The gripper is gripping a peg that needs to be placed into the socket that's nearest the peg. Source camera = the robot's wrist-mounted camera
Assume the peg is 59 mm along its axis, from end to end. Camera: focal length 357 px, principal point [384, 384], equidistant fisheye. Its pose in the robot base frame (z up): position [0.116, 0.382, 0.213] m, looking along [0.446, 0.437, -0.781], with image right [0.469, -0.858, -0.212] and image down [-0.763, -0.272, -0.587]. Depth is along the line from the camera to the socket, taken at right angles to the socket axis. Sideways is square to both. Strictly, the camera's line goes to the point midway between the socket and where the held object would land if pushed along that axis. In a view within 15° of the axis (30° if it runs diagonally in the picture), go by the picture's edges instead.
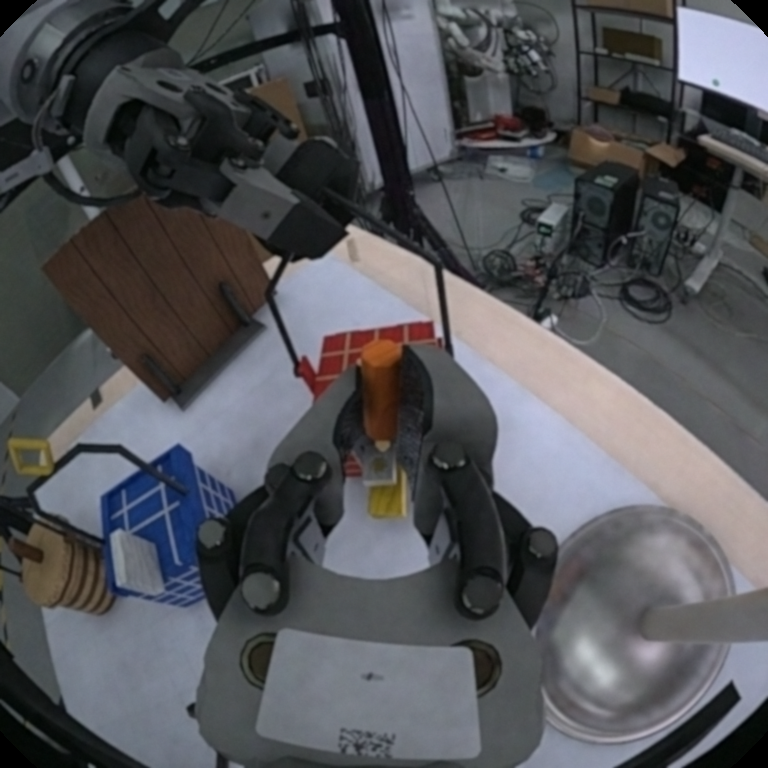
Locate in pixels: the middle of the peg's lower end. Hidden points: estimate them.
[382, 448]
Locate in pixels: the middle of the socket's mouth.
[378, 464]
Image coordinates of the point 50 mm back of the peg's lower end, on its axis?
[381, 370]
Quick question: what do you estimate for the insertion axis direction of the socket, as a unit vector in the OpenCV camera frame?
[0.21, 0.59, 0.78]
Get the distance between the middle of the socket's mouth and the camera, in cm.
18.3 cm
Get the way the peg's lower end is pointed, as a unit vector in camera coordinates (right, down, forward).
[0.00, 0.66, 0.75]
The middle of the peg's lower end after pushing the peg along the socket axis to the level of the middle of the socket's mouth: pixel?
[392, 467]
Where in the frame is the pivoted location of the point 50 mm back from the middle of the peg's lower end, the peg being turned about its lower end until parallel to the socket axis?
[350, 382]
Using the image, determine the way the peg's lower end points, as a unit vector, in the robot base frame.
[-0.17, 0.14, -0.97]
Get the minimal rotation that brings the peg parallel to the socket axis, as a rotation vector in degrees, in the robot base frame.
[-8, -10, 0]
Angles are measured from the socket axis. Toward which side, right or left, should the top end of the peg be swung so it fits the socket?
left
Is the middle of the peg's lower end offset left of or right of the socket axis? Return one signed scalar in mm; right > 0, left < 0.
5.6
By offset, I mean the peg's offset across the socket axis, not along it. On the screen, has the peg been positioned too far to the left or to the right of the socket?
It has been positioned too far to the right.
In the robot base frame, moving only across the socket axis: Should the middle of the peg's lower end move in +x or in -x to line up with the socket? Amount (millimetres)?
-x, 1.3 mm
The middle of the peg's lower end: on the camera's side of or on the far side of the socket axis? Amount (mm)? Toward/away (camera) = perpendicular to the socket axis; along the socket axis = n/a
Camera's side, 5.5 mm
